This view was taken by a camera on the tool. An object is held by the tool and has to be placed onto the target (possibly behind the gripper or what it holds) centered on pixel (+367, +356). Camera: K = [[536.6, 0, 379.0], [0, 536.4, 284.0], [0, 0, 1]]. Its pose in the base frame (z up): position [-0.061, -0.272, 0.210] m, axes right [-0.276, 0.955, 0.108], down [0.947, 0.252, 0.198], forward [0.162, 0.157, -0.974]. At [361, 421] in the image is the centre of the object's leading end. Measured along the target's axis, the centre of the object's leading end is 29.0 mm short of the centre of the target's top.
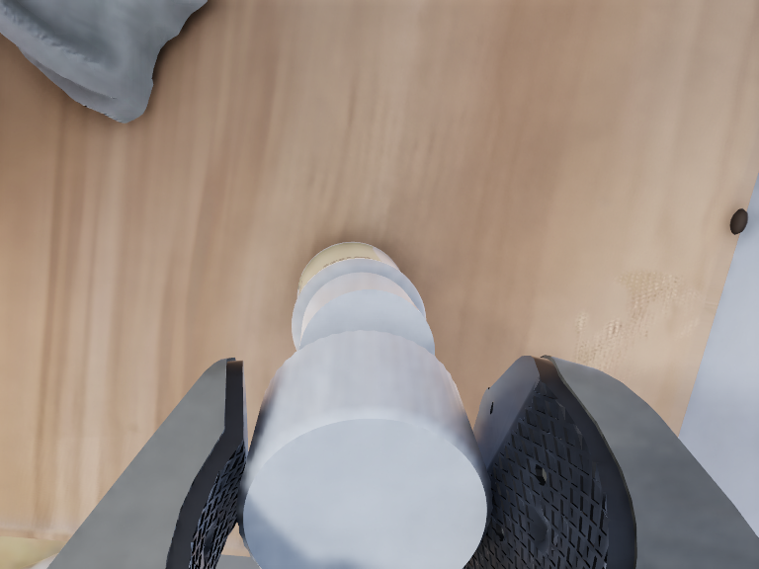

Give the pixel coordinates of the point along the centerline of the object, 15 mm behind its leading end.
[364, 477]

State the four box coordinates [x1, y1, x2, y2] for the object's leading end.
[260, 329, 461, 501]

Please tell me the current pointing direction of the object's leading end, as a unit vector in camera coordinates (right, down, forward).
[-0.06, -0.35, 0.94]

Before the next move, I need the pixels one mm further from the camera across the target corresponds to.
4.0

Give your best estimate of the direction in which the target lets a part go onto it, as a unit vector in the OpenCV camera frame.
[-0.11, -0.20, 0.97]

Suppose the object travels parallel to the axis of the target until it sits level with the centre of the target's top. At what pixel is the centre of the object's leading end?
[352, 366]

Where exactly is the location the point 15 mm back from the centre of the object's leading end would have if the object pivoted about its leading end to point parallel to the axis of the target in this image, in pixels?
[369, 464]

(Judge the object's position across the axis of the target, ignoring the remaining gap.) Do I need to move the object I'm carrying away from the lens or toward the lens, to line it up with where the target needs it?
I need to move it toward the lens.

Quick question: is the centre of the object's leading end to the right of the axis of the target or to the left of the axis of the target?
Left

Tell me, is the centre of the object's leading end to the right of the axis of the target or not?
No

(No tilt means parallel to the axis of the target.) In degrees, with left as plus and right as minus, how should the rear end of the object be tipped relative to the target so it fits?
-4°

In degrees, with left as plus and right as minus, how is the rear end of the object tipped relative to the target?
+4°

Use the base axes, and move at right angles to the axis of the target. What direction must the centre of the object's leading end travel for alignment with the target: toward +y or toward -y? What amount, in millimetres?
+y, 3 mm

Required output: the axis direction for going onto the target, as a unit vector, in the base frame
[0.00, 0.00, -1.00]

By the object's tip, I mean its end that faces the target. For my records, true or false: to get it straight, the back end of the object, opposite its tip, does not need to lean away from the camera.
True

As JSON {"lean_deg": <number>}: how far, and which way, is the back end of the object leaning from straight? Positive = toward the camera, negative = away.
{"lean_deg": -8}

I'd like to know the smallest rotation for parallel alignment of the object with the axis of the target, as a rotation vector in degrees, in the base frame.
[0, -9, 0]

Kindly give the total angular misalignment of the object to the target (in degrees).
9°
